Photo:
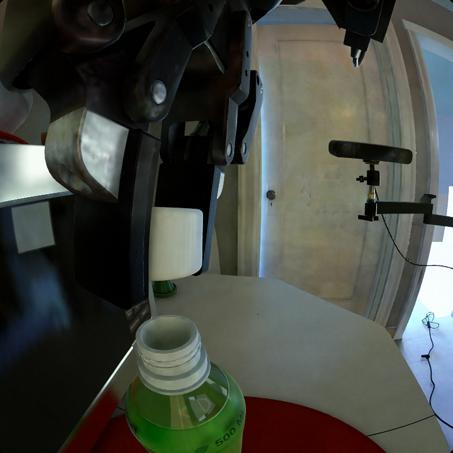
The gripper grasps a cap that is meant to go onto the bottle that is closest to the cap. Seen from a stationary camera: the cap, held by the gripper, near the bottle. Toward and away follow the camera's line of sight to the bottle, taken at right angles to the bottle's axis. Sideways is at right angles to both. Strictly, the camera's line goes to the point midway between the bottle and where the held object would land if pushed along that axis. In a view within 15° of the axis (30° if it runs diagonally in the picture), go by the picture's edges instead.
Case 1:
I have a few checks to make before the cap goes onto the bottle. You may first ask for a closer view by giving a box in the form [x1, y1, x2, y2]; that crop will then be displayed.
[20, 180, 290, 450]
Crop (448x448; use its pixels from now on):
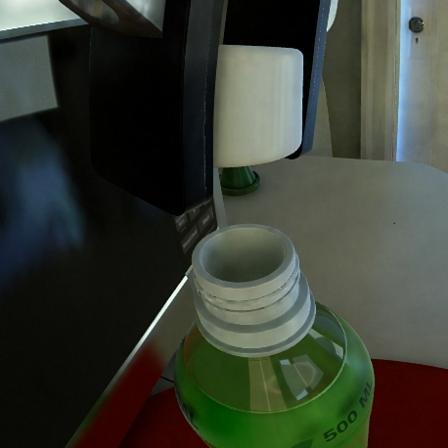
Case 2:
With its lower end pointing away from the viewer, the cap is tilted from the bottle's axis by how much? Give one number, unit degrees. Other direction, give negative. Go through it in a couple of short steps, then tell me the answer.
If it were straight, the cap would be seen about 68° from end-on
It's seen about 76° from end-on
Its rear end leans 76 - 68 = 8° away from the viewer, so its lower end points toward the viewer
So: -8
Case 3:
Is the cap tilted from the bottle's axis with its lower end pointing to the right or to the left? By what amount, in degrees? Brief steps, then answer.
Lower end at [218, 144]
10 mm back along its center line: [217, 88]
If it were straight, that would be at [211, 90]
The difference has a component of 6.2 px to the right
At about 5.68 px/mm, that's 6.2 / 5.68 = 1.1 mm
Its rear end leans asin(1.1 / 10) = 6° that way, so its lower end points to the left
So: 6 deg left
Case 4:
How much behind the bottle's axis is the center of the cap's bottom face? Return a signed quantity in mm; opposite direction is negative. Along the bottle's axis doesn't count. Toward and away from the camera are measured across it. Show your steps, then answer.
Lower end at [218, 144], bottle at [242, 252]
Gap along the axis ≈ 31.8 mm
Pushed straight on, it lands at [241, 276]
Its miss has a component of 24.1 px toward the viewer
Scale that way ≈ 2.79 px/mm
Offset = 24.1 / 2.79 = 8.6 mm
So: -8.6
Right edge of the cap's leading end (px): [299, 142]
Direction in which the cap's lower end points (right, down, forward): [-0.04, 1.00, 0.05]
